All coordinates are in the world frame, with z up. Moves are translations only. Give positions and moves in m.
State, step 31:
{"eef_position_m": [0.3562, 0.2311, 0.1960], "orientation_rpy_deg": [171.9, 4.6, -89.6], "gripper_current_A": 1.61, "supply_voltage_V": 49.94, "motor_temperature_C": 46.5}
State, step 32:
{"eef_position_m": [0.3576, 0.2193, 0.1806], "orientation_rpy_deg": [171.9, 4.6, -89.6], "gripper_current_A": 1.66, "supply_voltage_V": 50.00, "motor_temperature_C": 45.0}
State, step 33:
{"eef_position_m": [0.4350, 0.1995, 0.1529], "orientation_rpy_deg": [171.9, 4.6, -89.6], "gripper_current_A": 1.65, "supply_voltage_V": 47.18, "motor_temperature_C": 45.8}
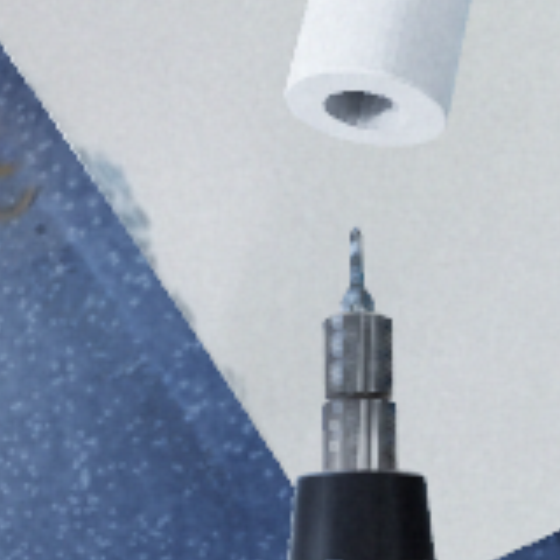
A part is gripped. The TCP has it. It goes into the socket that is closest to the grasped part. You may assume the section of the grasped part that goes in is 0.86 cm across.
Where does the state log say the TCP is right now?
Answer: [0.4350, 0.1995, 0.1529]

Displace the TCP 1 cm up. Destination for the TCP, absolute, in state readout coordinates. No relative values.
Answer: [0.4350, 0.1995, 0.1629]

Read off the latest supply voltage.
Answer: 47.18 V
